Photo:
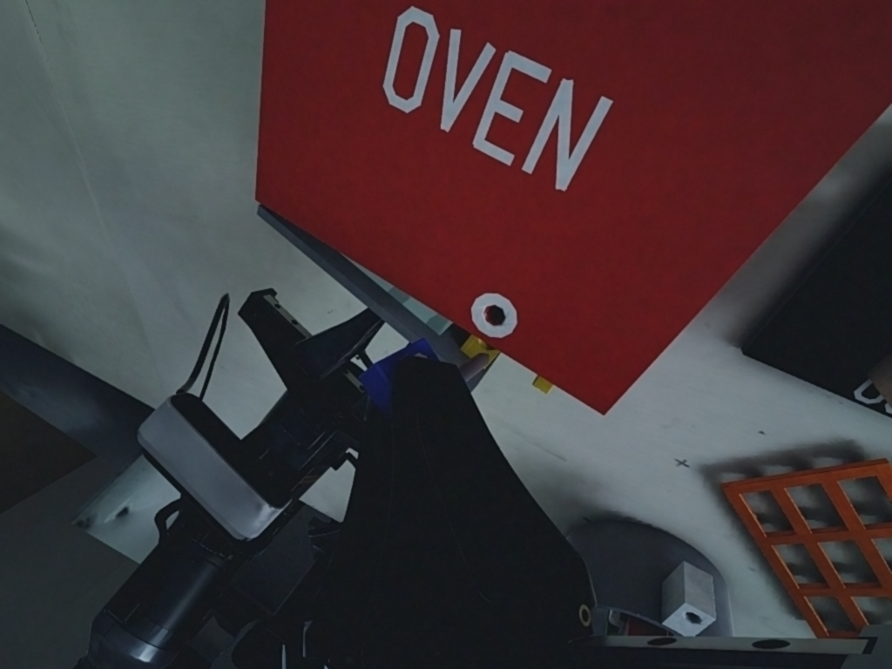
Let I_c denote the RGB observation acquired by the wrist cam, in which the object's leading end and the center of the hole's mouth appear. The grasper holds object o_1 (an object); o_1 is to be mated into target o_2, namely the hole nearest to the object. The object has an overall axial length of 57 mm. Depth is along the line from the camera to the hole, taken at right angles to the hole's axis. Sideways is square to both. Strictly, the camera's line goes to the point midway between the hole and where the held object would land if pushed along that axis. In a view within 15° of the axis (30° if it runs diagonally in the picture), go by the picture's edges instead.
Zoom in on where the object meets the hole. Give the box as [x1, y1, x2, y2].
[450, 270, 570, 390]
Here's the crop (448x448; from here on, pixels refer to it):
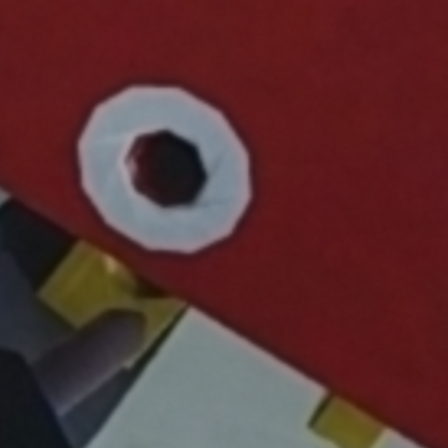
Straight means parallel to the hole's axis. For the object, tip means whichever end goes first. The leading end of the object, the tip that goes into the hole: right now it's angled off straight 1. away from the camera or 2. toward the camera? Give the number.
1
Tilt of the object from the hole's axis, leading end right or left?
Right
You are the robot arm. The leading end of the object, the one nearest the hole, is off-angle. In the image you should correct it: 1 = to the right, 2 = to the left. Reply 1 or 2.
2
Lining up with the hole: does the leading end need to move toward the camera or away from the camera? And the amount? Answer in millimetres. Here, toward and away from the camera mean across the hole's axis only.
Toward, 9 mm
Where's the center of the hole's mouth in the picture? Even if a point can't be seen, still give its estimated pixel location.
(162, 170)
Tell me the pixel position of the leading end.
(139, 319)
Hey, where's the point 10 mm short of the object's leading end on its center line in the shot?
(94, 351)
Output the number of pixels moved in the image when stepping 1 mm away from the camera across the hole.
7.6
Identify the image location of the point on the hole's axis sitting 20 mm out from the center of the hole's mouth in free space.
(94, 247)
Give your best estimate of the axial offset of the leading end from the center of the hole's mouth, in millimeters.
13 mm
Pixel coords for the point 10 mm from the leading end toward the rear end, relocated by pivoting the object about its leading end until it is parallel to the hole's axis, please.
(104, 364)
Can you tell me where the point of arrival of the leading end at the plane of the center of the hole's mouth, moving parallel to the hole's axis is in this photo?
(179, 266)
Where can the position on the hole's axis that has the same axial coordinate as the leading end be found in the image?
(119, 218)
